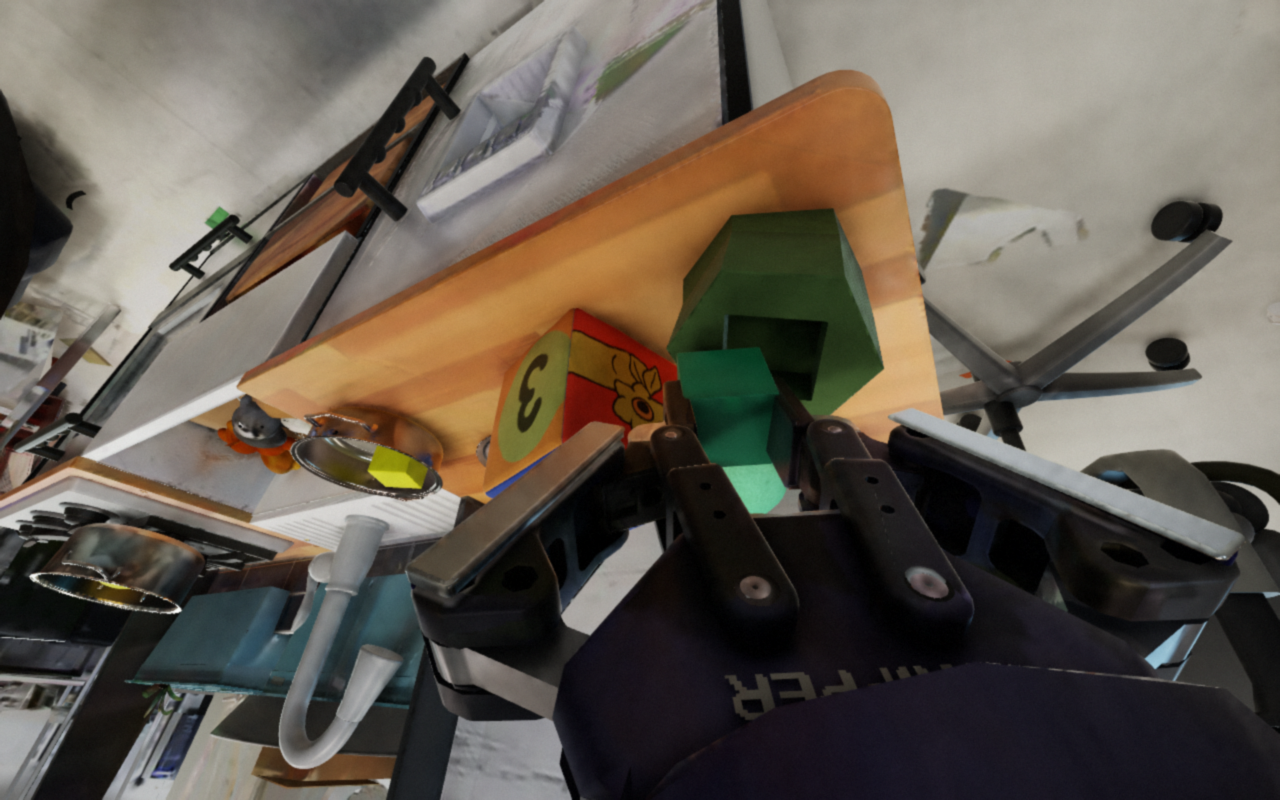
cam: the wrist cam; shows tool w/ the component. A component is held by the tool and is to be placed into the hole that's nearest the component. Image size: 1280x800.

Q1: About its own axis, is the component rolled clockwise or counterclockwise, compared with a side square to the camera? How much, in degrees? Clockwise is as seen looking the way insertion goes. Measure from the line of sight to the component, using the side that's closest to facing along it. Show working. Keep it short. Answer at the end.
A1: Across its leading end, its midline runs from x=677, y=386 to x=756, y=381
Square to the camera, that would run from x=678, y=393 to x=756, y=373
So it's rolled about 13° clockwise
Answer: 13° clockwise
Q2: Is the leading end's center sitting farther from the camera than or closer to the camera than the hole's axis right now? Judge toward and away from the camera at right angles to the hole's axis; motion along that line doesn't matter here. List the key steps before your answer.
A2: Leading end at x=717, y=383, hole at x=769, y=359
Gap along the axis ≈ 9.0 mm
Pushed straight in, it lands at x=720, y=369
Its miss has a component of 17.0 px farther from the camera
Scale that way ≈ 2.19 px/mm
Offset = 17.0 / 2.19 = 7.8 mm
Answer: Farther
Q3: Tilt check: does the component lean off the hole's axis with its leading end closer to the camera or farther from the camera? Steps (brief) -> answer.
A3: Leading end at x=717, y=383
20 mm back along its center line: x=725, y=416
If it were straight, that would be at x=709, y=419
The difference has a component of 3.9 px closer to the camera
At about 2.2 px/mm, that's 3.9 / 2.2 = 1.8 mm
Its rear end leans asin(1.8 / 20) = 5° that way, so its leading end points farther from the camera
Answer: Farther
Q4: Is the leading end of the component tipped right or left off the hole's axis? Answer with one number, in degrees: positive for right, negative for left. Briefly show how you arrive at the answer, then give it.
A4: Leading end at x=717, y=383
20 mm back along its center line: x=725, y=416
If it were straight, that would be at x=709, y=419
The difference has a component of 15.8 px right
At about 3.0 px/mm, that's 15.8 / 3.0 = 5.3 mm
Its rear end leans asin(5.3 / 20) = 15° that way, so its leading end points left
Answer: -15
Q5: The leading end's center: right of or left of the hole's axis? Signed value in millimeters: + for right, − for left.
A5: -17.4
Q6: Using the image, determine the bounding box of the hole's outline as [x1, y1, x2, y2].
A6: [720, 314, 828, 401]
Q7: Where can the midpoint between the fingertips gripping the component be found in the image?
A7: x=721, y=401
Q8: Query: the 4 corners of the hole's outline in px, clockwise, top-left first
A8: x=724, y=314, x=828, y=321, x=811, y=401, x=720, y=391
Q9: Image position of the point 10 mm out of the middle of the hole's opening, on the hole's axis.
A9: x=768, y=375
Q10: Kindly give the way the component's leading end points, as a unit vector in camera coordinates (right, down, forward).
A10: [-0.02, -0.58, 0.82]
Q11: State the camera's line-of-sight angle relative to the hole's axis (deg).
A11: 35
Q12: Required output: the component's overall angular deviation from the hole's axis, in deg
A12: 16
